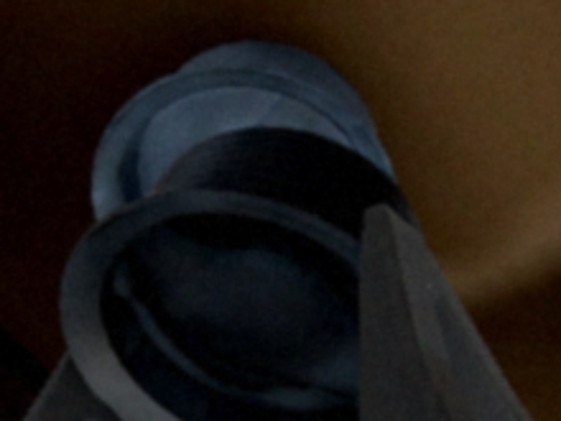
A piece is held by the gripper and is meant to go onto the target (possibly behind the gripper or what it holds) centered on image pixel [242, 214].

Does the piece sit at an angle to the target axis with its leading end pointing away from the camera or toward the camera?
Toward
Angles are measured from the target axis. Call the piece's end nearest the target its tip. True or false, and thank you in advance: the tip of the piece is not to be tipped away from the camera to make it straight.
False
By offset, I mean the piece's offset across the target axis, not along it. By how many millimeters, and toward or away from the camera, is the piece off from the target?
2.4 mm away from the camera.
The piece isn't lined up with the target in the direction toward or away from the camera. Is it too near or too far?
Too far
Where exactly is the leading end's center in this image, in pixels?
(287, 247)
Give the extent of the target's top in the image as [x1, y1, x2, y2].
[90, 67, 399, 334]
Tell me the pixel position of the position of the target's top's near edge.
(277, 71)
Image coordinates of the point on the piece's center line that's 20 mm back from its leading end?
(264, 305)
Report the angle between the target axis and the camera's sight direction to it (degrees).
34
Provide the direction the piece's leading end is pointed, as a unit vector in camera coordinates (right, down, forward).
[0.22, -0.46, 0.86]
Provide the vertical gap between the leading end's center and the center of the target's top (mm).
5.2
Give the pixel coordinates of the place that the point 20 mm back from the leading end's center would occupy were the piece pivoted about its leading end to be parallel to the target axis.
(276, 302)
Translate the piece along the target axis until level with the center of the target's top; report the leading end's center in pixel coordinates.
(290, 235)
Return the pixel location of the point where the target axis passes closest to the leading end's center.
(238, 226)
